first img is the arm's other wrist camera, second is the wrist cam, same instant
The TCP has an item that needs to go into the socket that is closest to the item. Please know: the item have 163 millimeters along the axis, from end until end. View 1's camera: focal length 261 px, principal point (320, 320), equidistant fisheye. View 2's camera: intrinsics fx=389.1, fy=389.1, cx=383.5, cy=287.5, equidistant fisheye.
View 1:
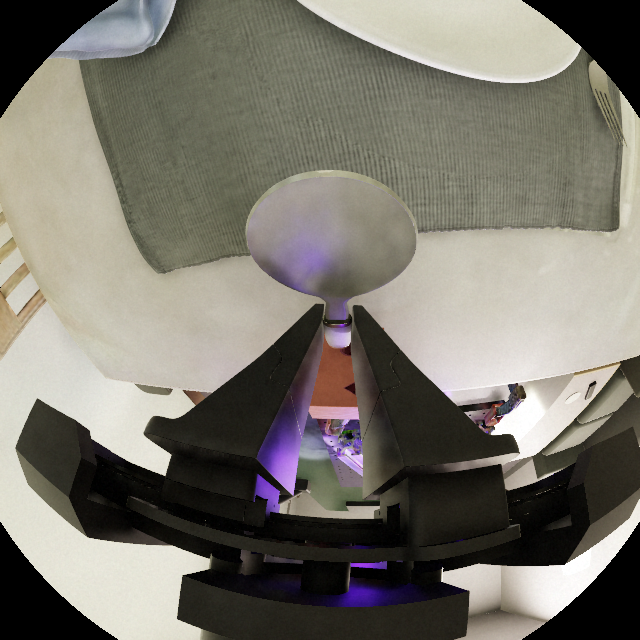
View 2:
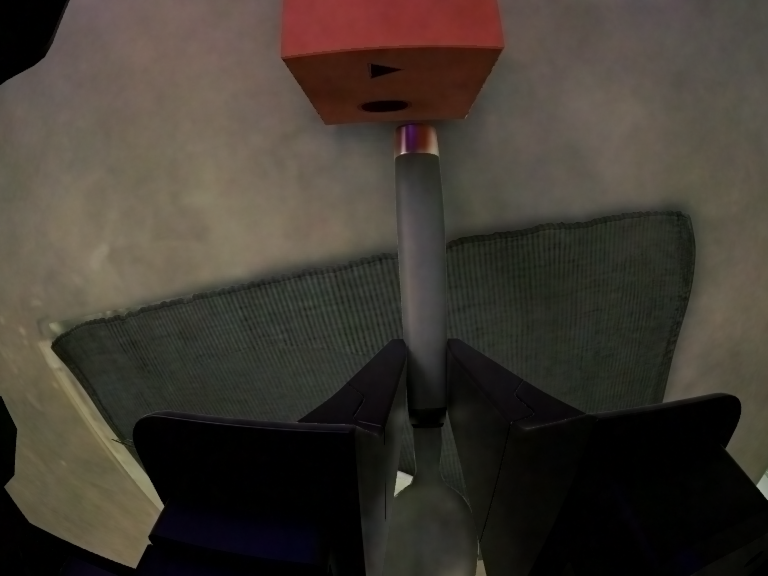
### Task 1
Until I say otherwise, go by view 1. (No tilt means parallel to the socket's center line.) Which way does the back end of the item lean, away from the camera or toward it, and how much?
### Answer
Toward the camera, 19 degrees.

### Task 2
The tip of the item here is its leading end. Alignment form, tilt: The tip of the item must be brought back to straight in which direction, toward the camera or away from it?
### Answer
The tip must be brought back 19° toward the camera.

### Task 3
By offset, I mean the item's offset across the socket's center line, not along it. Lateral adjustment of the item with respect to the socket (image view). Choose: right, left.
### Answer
Right

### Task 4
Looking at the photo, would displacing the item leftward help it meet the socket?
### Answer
No
